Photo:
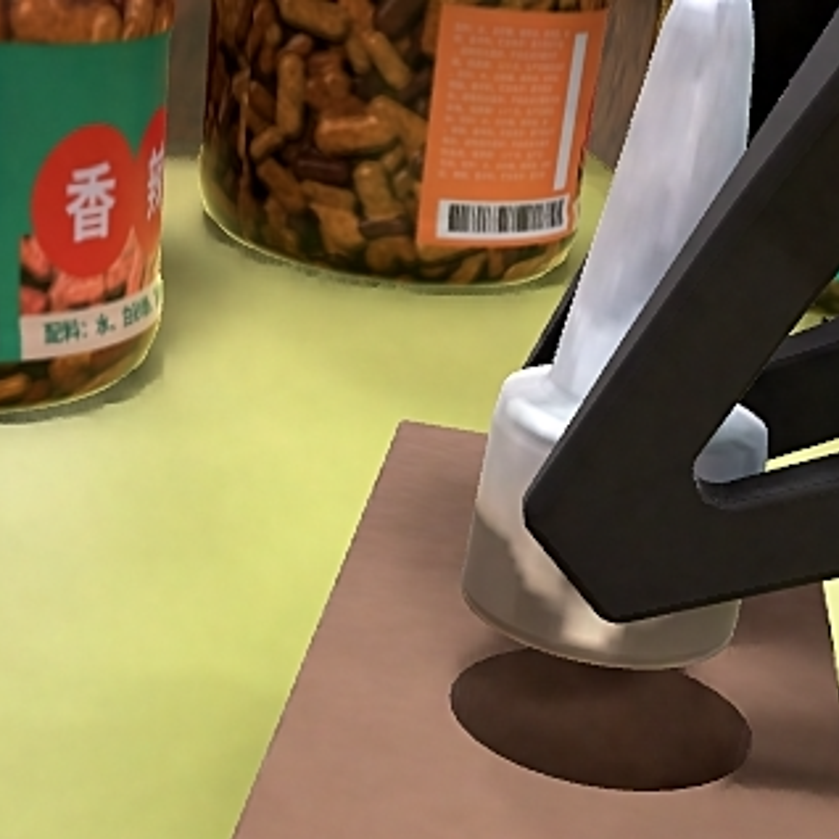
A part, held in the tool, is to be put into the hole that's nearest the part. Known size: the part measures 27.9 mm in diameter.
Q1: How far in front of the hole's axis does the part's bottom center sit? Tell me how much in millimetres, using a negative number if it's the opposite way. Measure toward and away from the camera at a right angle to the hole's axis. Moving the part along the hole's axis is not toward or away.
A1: 0.6
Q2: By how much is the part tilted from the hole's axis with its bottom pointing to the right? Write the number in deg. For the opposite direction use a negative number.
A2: -1
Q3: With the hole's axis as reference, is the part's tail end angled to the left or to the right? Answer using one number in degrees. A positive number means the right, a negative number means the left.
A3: 1
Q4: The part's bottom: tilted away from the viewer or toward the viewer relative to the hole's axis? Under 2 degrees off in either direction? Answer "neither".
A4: neither
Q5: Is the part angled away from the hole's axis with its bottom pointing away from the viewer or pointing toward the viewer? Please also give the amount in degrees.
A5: 1 degree toward
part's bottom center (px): (596, 610)
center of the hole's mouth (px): (601, 714)
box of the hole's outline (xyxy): [450, 647, 752, 791]
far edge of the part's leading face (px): (605, 562)
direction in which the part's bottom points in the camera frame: [-0.17, 0.86, 0.49]
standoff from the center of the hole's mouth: 11.7 mm
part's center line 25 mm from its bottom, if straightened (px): (638, 369)
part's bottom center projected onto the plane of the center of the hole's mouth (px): (578, 713)
